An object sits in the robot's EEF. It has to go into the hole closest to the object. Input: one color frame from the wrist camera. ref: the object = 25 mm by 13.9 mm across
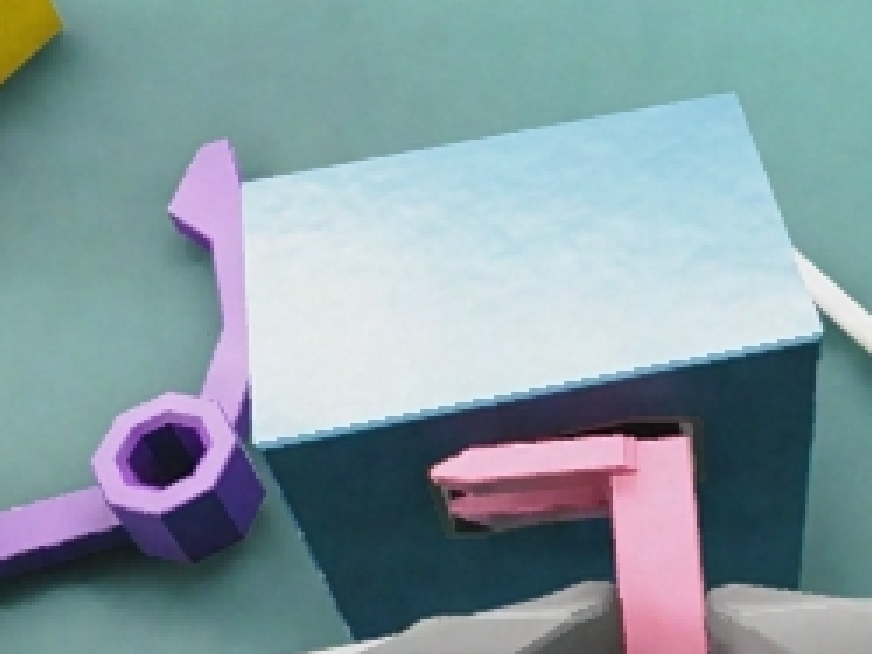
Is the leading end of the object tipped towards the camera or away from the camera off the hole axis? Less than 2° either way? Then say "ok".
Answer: towards

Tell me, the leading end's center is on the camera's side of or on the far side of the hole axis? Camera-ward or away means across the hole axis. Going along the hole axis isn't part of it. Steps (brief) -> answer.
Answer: Leading end at [565, 466], hole at [570, 477]
Gap along the axis ≈ 4.1 mm
Pushed straight in, it lands at [558, 433]
Its miss has a component of 45.5 px towards the camera
Scale that way ≈ 5.34 px/mm
Offset = 45.5 / 5.34 = 8.5 mm
=> camera's side

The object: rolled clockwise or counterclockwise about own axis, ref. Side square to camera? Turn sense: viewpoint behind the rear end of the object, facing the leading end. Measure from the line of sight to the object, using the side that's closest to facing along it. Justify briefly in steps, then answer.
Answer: Across its leading end, its midline runs from [442, 477] to [690, 455]
Square to the camera, that would run from [440, 473] to [689, 459]
So it's rolled about 5° counterclockwise
=> counterclockwise

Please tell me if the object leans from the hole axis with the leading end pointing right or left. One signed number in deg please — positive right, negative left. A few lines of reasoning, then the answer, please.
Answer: Leading end at [565, 466]
10 mm back along its center line: [570, 562]
If it were straight, that would be at [583, 551]
The difference has a component of 14.6 px left
At about 10.37 px/mm, that's 14.6 / 10.37 = 1.4 mm
Its rear end leans asin(1.4 / 10) = 8° that way, so its leading end points right
=> +8
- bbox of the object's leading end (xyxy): [431, 435, 690, 496]
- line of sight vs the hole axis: 57°
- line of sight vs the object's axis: 69°
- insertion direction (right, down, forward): [-0.19, -0.79, 0.59]
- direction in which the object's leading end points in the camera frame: [-0.06, -0.91, 0.41]
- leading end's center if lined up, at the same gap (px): [577, 509]
